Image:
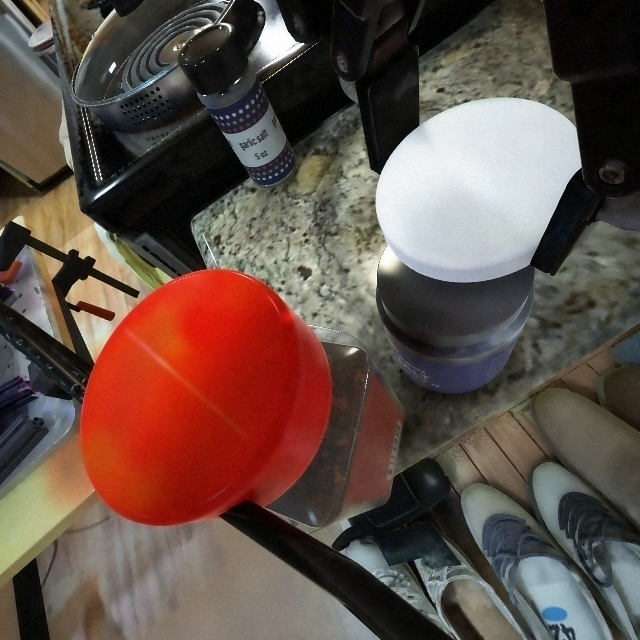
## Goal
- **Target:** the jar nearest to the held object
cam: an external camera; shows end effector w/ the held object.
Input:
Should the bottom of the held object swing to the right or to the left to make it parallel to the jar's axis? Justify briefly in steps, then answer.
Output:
Bottom at (470, 198)
10 mm back along its center line: (470, 181)
If it were straight, that would be at (471, 177)
The difference has a component of 1.5 px to the left
At about 3.25 px/mm, that's 1.5 / 3.25 = 0.5 mm
Its top leans asin(0.5 / 10) = 3° that way, so its bottom points to the right
So: Left
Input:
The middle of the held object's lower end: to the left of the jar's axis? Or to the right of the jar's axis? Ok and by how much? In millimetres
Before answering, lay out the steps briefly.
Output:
Bottom at (470, 198), jar at (449, 267)
Gap along the axis ≈ 17.6 mm
Pushed straight on, it lands at (468, 229)
Its miss has a component of 17.2 px to the right
Scale that way ≈ 2.7 px/mm
Offset = 17.2 / 2.7 = 6.4 mm
So: Right, 6.4 mm
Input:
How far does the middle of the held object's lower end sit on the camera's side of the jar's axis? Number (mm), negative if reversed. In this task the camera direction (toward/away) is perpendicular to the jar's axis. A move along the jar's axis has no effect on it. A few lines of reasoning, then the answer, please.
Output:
Bottom at (470, 198), jar at (449, 267)
Gap along the axis ≈ 17.6 mm
Pushed straight on, it lands at (468, 229)
Its miss has a component of 37.9 px further from the camera
Scale that way ≈ 2.09 px/mm
Offset = 37.9 / 2.09 = 18.1 mm
So: -18.1
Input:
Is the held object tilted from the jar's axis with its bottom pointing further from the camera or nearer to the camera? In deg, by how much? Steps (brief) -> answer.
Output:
If it were straight, the held object would be seen about 42° from end-on
It's seen about 34° from end-on
Its top leans 42 - 34 = 8° nearer to the camera, so its bottom points further from the camera
So: Further, 8°
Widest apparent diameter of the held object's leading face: 204 px
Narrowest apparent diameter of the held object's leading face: 156 px
